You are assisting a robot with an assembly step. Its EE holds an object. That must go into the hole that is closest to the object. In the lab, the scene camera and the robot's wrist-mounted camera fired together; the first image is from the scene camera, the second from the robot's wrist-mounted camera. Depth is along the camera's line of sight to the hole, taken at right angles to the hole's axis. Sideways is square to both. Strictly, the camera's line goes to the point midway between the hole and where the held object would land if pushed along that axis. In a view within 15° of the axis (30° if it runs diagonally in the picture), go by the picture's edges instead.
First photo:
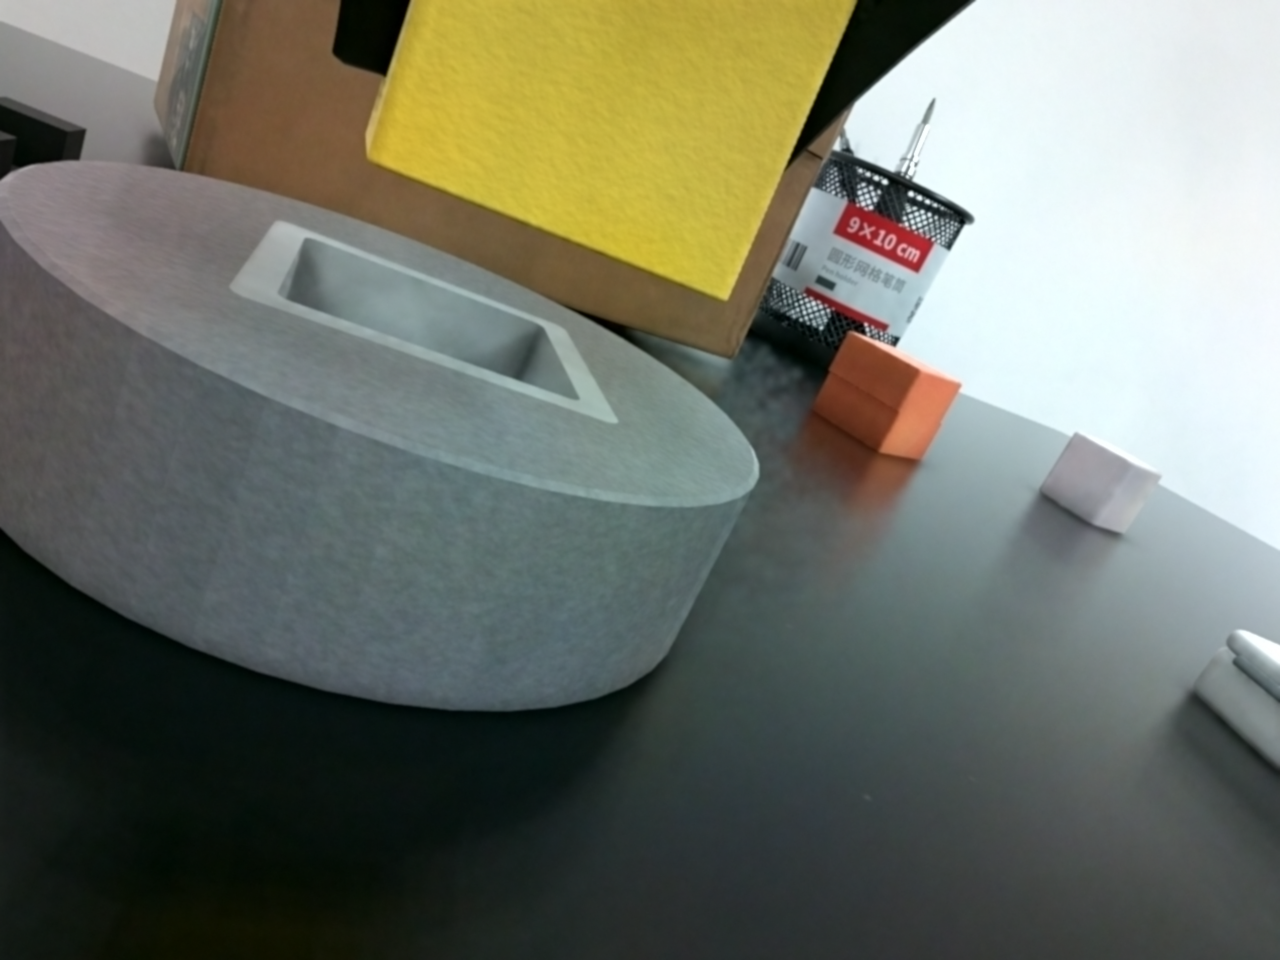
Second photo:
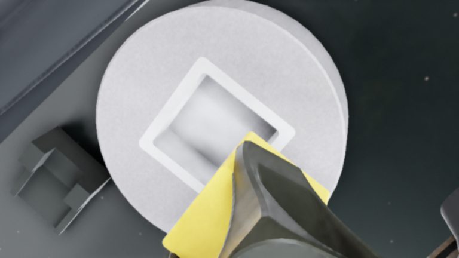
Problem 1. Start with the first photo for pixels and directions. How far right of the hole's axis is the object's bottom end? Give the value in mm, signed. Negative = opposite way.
6.6
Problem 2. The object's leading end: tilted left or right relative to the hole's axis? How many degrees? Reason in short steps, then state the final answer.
Leading end at (532, 214)
20 mm back along its center line: (601, 21)
If it were straight, that would be at (606, 23)
The difference has a component of 5.2 px left
At about 10.31 px/mm, that's 5.2 / 10.31 = 0.5 mm
Its tail end leans asin(0.5 / 20) = 1° that way, so its leading end points right
Answer: Right, 1°
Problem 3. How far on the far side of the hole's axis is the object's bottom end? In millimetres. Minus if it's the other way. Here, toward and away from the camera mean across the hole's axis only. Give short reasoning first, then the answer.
The first photo: leading end at (532, 214), hole at (433, 313)
The second photo: leading end at (260, 196), hole at (213, 138)
Let g be the gap along the axis, d the offset away from the first photo's camera, and s the offset to the right in the first photo
s ≈ 6.6 mm
In the first photo it looks 13.6 mm out along the axis: 0.97 g + 0.23 d - 0.01 s = 13.6
In the second photo it looks 25.1 mm across the axis (right is positive): -0.99 d + 0.14 s = 25.1
Solving: g = 19.9 mm, d = -24.4 mm
Answer: -24.4
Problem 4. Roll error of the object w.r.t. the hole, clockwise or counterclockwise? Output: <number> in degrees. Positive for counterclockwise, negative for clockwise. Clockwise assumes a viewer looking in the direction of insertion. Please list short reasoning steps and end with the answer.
Across its leading end, its midline runs from (364, 147) to (677, 272)
Matched to the hole, that would run from (365, 147) to (678, 272)
So it's rolled about 1° counterclockwise
Answer: 1
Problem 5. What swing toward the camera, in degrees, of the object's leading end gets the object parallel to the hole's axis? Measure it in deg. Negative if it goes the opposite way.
-2
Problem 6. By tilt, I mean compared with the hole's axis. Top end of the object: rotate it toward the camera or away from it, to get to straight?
Toward
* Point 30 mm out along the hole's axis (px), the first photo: (514, 94)
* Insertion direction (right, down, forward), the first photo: [-0.41, 0.86, 0.31]
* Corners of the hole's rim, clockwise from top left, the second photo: (203, 71), (280, 132), (222, 200), (150, 143)
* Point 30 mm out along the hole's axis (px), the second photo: (189, 169)
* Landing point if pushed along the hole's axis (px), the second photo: (269, 173)
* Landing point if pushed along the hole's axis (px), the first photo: (467, 380)
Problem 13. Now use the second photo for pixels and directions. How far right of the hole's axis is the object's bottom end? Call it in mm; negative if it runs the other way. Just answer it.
25.3
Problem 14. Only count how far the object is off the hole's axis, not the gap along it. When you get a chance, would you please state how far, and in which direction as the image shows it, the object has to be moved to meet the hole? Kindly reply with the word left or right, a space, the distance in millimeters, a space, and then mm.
left 25.3 mm
